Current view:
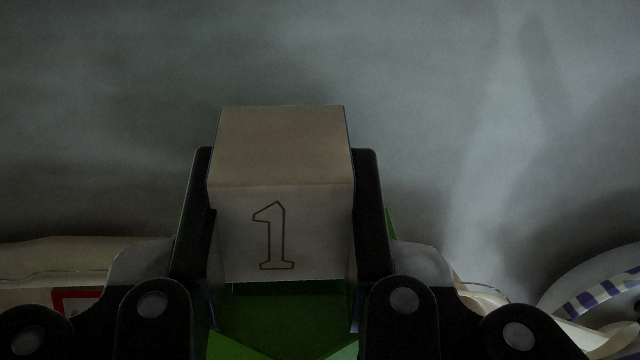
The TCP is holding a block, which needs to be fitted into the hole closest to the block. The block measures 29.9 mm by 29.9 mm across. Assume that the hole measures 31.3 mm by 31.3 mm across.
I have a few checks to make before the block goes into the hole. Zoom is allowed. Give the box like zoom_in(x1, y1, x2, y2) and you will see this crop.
zoom_in(120, 50, 430, 360)
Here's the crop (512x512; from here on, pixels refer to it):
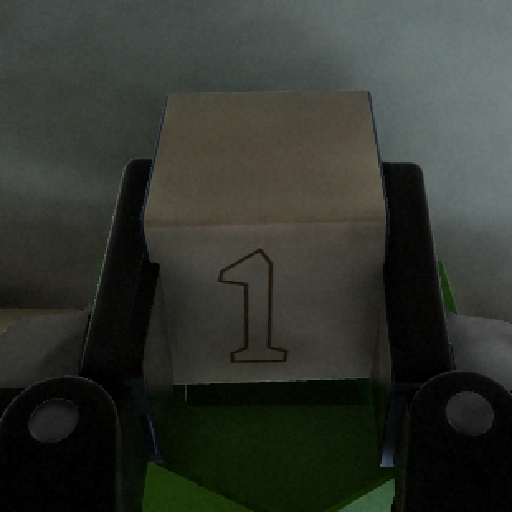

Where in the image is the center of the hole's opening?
(283, 329)

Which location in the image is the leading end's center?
(276, 307)

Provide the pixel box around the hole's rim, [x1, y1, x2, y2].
[184, 264, 390, 405]

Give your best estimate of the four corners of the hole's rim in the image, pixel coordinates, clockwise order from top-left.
(190, 264), (363, 268), (390, 405), (184, 405)

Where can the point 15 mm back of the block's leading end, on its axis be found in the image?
(271, 233)

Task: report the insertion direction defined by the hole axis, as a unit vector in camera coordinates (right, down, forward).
[-0.12, 0.78, 0.61]

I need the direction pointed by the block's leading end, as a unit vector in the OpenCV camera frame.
[0.00, 0.78, 0.63]

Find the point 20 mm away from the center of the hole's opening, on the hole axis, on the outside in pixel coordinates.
(294, 237)

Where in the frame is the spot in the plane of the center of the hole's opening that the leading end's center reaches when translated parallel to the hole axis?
(271, 350)

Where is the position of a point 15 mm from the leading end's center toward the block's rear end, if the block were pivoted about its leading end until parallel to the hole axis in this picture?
(284, 233)

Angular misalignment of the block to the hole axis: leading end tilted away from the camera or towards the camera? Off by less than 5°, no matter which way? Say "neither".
neither

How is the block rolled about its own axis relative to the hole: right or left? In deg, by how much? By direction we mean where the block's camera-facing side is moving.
3° left

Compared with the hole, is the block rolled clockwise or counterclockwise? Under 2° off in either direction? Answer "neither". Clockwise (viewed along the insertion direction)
clockwise

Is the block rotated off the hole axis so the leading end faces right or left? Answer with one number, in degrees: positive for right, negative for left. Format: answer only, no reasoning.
7

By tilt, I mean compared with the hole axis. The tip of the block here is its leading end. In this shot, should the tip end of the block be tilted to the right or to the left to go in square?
It should be tilted to the left.

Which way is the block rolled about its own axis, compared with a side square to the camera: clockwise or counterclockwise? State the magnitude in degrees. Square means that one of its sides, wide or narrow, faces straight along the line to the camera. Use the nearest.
3° clockwise

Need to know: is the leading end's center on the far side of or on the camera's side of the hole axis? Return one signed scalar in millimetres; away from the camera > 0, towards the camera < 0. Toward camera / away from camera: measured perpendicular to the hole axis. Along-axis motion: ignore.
-5

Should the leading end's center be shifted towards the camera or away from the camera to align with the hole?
away
